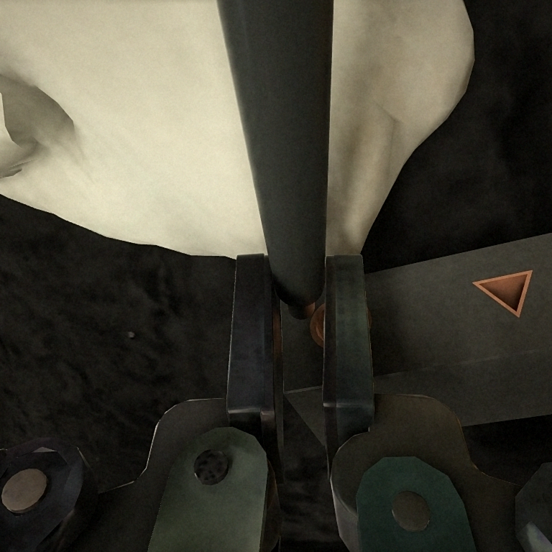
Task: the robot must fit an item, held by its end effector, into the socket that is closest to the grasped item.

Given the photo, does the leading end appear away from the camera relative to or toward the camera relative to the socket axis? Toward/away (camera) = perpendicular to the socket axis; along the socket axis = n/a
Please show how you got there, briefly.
Leading end at (301, 307), socket at (340, 323)
Gap along the axis ≈ 4.0 mm
Pushed straight in, it lands at (306, 316)
Its miss has a component of 20.4 px away from the camera
Scale that way ≈ 3.62 px/mm
Offset = 20.4 / 3.62 = 5.6 mm
So: away

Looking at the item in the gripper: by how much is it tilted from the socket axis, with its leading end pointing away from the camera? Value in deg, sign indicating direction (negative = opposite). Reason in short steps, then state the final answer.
If it were straight, the item would be seen about 38° from end-on
It's seen about 21° from end-on
Its rear end leans 38 - 21 = 17° toward the camera, so its leading end points away from the camera
So: 17
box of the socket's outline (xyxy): [315, 302, 365, 345]
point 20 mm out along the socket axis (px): (316, 269)
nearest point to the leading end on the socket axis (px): (336, 313)
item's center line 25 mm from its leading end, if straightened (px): (263, 234)
